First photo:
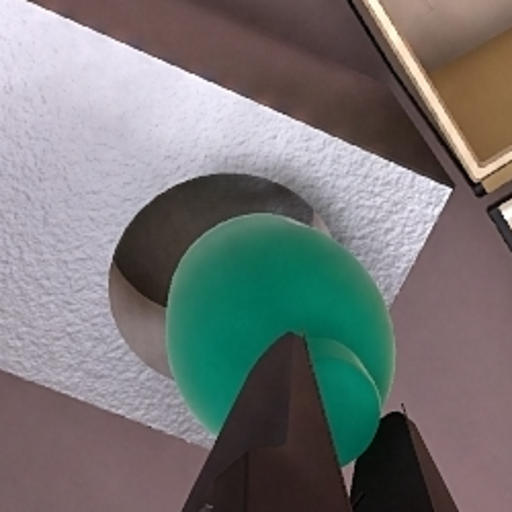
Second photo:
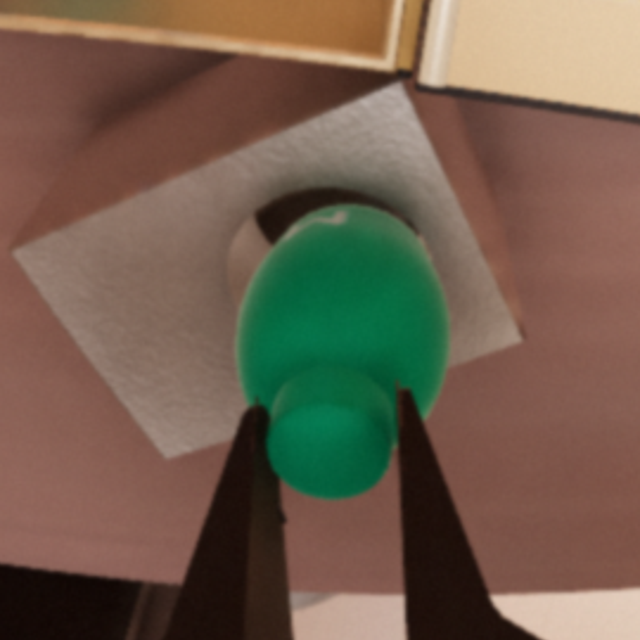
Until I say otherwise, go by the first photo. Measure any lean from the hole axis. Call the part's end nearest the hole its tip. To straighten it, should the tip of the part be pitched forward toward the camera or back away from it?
The tip should be pitched forward toward the camera.

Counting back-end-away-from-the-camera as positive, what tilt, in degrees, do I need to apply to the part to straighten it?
3 degrees

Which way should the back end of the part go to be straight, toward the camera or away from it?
Away from the camera, by 3°.

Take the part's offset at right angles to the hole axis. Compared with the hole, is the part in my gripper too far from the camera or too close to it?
It's too far from the camera.

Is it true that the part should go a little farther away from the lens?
No

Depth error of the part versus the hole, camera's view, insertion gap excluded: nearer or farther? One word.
farther

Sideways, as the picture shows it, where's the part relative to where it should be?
Too far right

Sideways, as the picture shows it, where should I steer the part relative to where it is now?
Further left

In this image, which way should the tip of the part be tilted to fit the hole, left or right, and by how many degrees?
Right, 5 degrees

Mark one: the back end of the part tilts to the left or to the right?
right
